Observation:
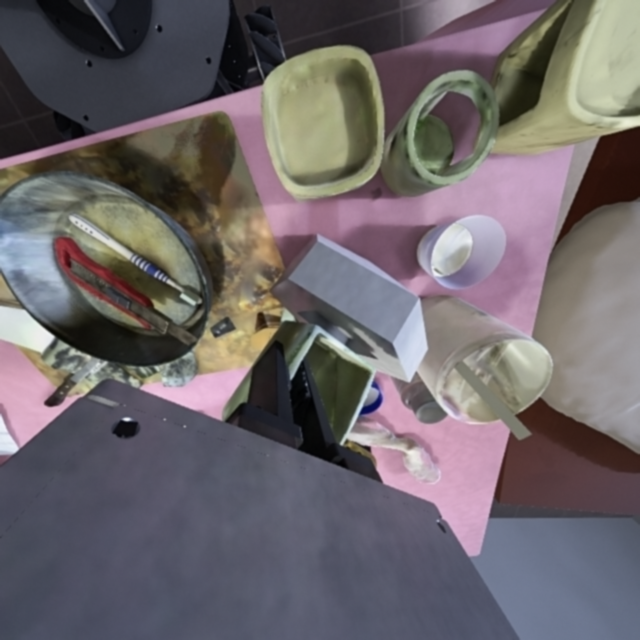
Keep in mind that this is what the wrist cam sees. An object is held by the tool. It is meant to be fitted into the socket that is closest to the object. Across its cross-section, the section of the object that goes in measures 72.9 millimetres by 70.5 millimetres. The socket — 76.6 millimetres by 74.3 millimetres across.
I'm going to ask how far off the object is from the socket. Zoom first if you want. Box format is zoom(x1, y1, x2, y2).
zoom(280, 250, 470, 440)
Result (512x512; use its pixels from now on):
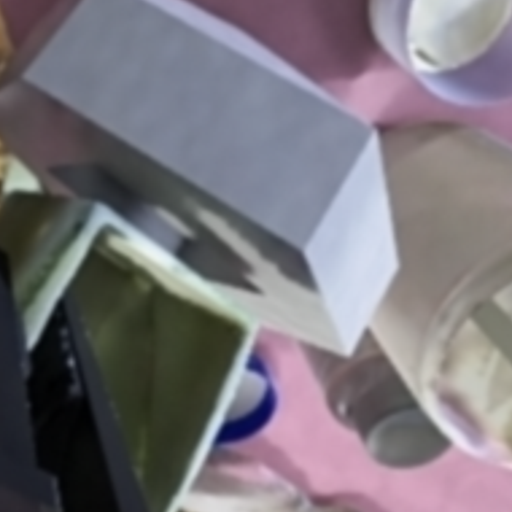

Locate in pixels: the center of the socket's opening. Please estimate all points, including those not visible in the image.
(144, 226)

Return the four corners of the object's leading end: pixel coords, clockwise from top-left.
(9, 184), (99, 197), (267, 324), (146, 280)

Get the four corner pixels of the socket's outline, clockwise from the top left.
(39, 166), (109, 161), (272, 300), (167, 268)

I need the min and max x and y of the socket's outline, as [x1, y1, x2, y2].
[39, 161, 272, 300]

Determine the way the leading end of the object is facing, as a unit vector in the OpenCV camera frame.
[0.51, -0.83, 0.22]

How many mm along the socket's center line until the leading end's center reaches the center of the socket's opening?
15.3 mm

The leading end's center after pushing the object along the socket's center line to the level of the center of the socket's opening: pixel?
(154, 210)

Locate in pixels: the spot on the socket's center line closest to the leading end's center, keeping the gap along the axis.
(122, 259)

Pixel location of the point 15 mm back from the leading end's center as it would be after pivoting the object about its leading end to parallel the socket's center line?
(102, 287)

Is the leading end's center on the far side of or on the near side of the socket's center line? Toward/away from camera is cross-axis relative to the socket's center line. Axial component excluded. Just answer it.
Near side

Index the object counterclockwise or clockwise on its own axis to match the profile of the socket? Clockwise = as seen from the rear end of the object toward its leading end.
Counterclockwise

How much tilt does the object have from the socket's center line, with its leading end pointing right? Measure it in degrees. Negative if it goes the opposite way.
-4

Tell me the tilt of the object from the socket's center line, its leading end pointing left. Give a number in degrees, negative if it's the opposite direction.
+4

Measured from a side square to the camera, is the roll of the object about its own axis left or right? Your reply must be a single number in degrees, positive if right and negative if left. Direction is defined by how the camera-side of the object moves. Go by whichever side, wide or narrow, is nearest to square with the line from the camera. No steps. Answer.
+31
